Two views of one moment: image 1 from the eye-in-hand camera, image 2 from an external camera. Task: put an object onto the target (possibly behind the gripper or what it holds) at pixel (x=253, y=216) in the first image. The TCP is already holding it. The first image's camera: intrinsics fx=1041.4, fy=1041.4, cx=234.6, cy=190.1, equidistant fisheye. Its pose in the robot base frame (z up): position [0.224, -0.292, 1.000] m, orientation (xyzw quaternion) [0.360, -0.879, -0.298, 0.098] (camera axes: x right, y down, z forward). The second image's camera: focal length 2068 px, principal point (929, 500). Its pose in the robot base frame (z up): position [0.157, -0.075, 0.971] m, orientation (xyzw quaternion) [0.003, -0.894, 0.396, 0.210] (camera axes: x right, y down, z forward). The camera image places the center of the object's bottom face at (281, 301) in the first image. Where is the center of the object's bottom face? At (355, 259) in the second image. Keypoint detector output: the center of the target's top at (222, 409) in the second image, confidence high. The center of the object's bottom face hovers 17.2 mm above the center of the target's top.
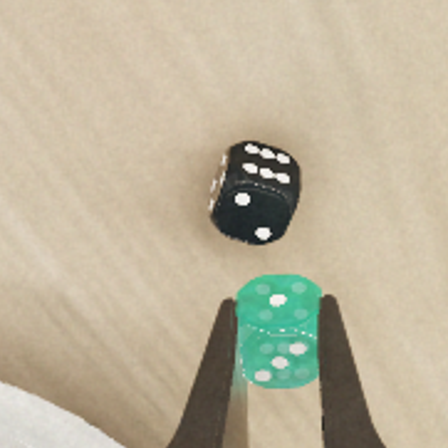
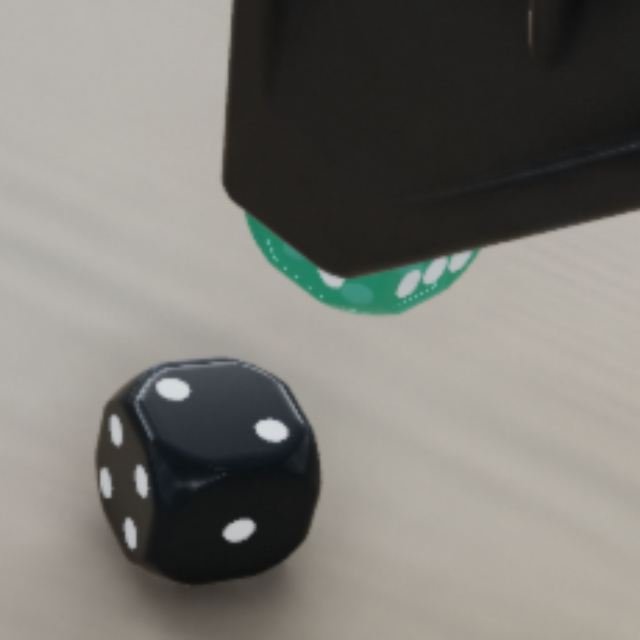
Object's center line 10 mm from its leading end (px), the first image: (280, 344)
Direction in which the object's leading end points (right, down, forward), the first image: [0.06, -0.60, 0.79]
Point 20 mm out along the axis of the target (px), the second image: (268, 214)
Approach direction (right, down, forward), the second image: [-0.38, 0.71, 0.60]
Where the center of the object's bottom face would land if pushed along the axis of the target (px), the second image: (310, 421)
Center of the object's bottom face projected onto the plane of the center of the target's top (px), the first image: (282, 236)
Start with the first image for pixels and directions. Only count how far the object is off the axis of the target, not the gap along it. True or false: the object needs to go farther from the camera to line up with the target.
False
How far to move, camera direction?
4.4 mm toward the camera.
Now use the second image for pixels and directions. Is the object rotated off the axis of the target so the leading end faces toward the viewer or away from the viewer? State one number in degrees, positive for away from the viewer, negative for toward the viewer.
1.1
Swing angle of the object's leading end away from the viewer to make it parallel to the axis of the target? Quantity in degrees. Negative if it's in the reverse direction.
-1.1
